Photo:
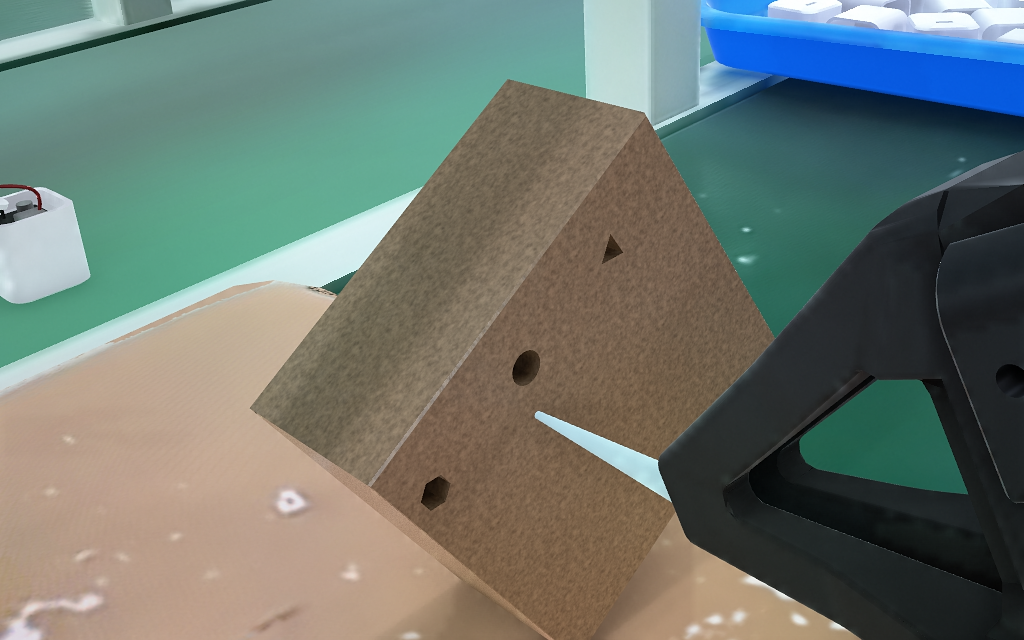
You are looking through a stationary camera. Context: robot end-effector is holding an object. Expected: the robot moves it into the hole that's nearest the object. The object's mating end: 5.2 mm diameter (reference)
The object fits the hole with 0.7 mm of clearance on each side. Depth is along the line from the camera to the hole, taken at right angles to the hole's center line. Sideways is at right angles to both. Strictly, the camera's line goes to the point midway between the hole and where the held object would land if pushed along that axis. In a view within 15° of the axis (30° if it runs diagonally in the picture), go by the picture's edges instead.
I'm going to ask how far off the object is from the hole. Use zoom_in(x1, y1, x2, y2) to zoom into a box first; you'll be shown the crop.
zoom_in(480, 300, 670, 490)
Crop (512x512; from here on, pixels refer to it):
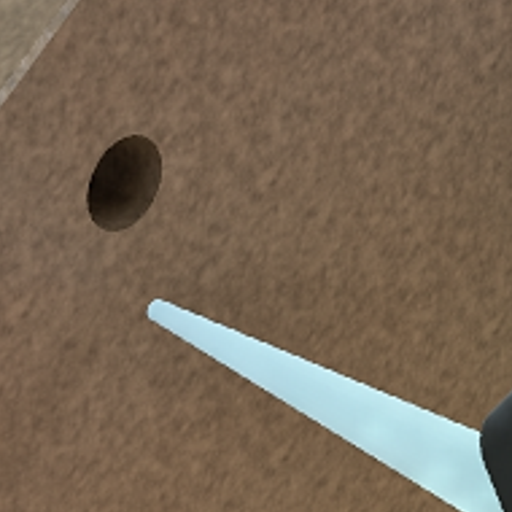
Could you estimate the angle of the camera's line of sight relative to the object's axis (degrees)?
50
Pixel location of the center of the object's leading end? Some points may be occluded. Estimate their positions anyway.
(155, 309)
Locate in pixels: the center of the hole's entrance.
(124, 183)
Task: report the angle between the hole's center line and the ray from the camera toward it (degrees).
49
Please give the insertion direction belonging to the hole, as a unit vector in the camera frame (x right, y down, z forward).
[-0.67, -0.30, 0.68]
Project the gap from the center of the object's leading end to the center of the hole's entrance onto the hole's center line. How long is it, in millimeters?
3.0 mm
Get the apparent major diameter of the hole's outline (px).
102
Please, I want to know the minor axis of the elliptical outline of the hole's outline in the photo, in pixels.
67
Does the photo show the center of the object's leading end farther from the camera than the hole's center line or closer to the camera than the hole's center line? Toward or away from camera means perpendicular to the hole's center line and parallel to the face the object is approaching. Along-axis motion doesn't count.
Farther
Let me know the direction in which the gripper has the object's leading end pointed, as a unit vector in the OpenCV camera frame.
[-0.67, -0.30, 0.68]
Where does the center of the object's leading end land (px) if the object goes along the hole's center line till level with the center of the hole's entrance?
(123, 293)
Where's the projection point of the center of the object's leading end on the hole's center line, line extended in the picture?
(156, 198)
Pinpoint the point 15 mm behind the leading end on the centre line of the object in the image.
(319, 393)
